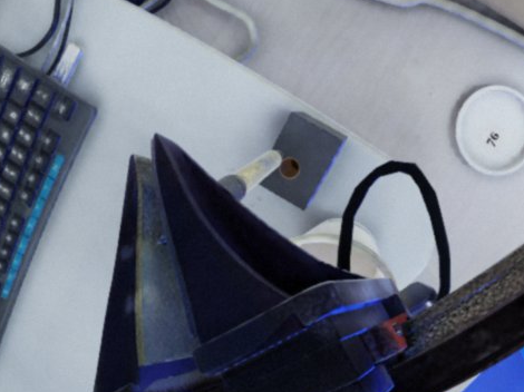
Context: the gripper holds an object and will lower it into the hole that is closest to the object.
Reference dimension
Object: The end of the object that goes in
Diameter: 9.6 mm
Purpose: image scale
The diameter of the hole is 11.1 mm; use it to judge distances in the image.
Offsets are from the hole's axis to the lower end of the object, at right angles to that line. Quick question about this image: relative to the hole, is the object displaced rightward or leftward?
It's displaced leftward.

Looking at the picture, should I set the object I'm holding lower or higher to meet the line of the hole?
lower

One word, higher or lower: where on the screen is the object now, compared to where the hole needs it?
higher

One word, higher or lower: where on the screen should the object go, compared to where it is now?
lower

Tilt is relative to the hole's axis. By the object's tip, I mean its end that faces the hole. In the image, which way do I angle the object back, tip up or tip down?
Tip down

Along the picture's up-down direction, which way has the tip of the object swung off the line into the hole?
Upward
